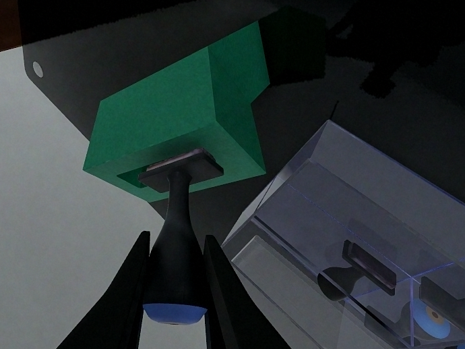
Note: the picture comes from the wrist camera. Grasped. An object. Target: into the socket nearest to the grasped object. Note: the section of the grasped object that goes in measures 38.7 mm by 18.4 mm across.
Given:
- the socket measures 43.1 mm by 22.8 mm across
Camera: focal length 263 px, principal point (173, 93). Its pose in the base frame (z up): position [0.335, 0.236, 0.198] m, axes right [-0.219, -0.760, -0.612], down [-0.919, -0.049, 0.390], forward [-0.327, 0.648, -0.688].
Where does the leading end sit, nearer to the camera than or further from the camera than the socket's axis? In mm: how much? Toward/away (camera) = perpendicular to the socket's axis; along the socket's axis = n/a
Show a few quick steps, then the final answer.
Leading end at (180, 161), socket at (155, 174)
Gap along the axis ≈ 5.6 mm
Pushed straight in, it lands at (180, 151)
Its miss has a component of 23.2 px nearer to the camera
Scale that way ≈ 0.86 px/mm
Offset = 23.2 / 0.86 = 27.0 mm
Answer: 27.0 mm nearer
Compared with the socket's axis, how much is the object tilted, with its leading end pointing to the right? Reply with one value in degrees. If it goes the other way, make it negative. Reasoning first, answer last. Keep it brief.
Leading end at (180, 161)
50 mm back along its center line: (175, 285)
If it were straight, that would be at (180, 287)
The difference has a component of 5.2 px to the left
At about 2.74 px/mm, that's 5.2 / 2.74 = 1.9 mm
Its back end leans asin(1.9 / 50) = 2° that way, so its leading end points to the right
Answer: 2
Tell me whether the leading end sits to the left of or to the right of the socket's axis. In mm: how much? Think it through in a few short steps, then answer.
Leading end at (180, 161), socket at (155, 174)
Gap along the axis ≈ 5.6 mm
Pushed straight in, it lands at (180, 151)
Its miss has a component of 23.6 px to the right
Scale that way ≈ 1.83 px/mm
Offset = 23.6 / 1.83 = 12.9 mm
Answer: 12.9 mm right
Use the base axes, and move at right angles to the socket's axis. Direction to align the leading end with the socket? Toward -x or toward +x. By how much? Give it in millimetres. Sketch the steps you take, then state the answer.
Move to the right ≈ -12.9 mm, along [-0.26, -0.75, -0.61]
Move further from the camera ≈ 27.0 mm, along [-0.85, 0.48, -0.23]
x: -12.9 × -0.26 + 27.0 × -0.85 = -19.6 mm
Answer: 19.6 mm -x
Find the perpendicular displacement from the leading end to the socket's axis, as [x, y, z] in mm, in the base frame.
[-19.6, 22.5, 1.7]
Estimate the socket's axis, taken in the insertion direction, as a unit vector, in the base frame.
[0.46, 0.46, -0.76]
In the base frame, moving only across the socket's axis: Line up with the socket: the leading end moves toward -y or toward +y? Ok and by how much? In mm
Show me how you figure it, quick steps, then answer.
Move to the right ≈ -12.9 mm, along [-0.26, -0.75, -0.61]
Move further from the camera ≈ 27.0 mm, along [-0.85, 0.48, -0.23]
y: -12.9 × -0.75 + 27.0 × 0.48 = 22.6 mm
Answer: 22.6 mm +y
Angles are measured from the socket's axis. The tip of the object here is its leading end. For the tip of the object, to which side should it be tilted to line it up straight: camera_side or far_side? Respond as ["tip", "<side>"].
["tip", "camera_side"]
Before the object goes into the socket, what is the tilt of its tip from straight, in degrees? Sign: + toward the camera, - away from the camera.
-2°
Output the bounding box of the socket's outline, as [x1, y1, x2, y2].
[115, 156, 197, 188]
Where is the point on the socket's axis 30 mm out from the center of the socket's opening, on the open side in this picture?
(152, 230)
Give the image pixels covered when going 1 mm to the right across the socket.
1.7
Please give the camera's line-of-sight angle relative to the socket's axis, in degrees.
65
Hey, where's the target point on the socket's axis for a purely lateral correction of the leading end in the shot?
(155, 183)
